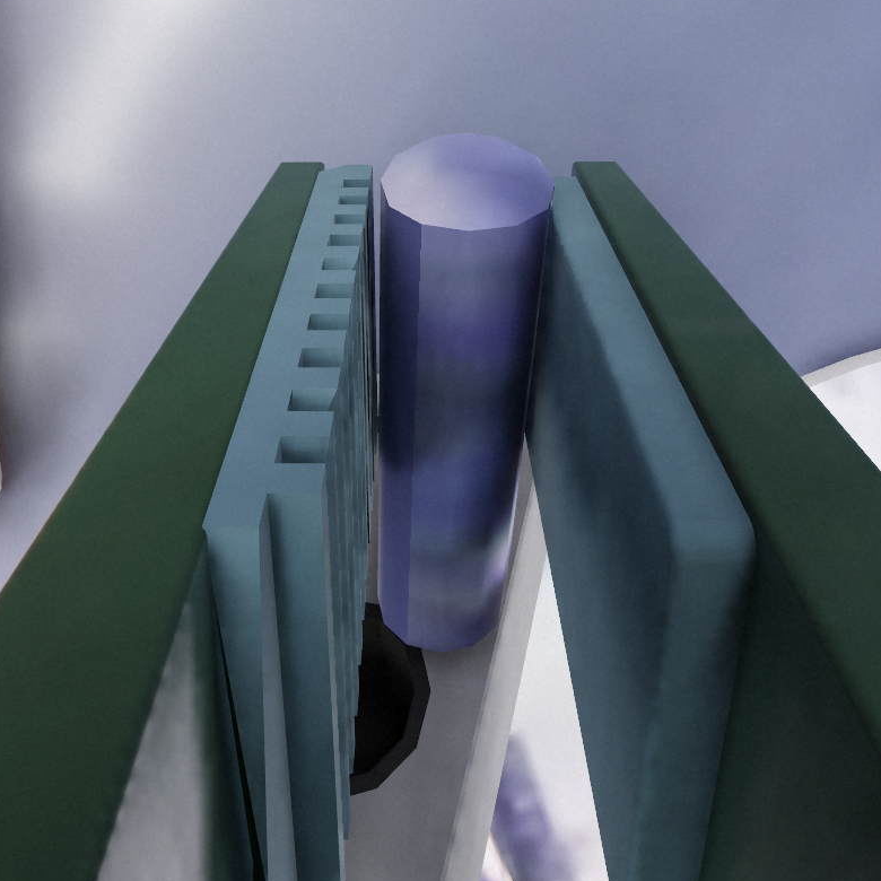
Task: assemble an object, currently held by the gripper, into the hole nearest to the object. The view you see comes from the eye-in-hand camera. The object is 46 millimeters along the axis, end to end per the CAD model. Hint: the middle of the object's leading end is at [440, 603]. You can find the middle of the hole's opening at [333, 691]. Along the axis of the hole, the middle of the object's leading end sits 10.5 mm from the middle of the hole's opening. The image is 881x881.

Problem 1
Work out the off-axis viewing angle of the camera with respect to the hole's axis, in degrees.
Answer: 29 degrees

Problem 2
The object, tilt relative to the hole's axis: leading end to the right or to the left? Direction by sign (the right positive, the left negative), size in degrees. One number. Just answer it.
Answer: -8

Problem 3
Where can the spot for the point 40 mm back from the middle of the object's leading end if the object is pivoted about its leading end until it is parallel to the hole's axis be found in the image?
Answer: [399, 287]

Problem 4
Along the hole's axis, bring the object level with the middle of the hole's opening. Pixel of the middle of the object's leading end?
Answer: [447, 658]

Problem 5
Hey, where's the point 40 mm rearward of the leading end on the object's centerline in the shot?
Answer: [459, 241]

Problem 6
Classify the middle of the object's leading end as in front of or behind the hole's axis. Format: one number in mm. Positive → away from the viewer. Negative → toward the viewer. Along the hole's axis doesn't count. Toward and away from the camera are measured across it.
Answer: 0.5

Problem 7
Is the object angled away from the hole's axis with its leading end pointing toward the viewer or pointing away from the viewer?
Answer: toward

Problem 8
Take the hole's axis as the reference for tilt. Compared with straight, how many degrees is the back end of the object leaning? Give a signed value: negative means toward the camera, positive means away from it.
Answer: +7°

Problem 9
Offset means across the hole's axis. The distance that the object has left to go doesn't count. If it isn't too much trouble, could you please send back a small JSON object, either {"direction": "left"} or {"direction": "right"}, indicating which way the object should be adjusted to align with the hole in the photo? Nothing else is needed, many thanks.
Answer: {"direction": "left"}

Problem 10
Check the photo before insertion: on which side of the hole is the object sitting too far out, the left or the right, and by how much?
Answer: The right, 12.2 mm
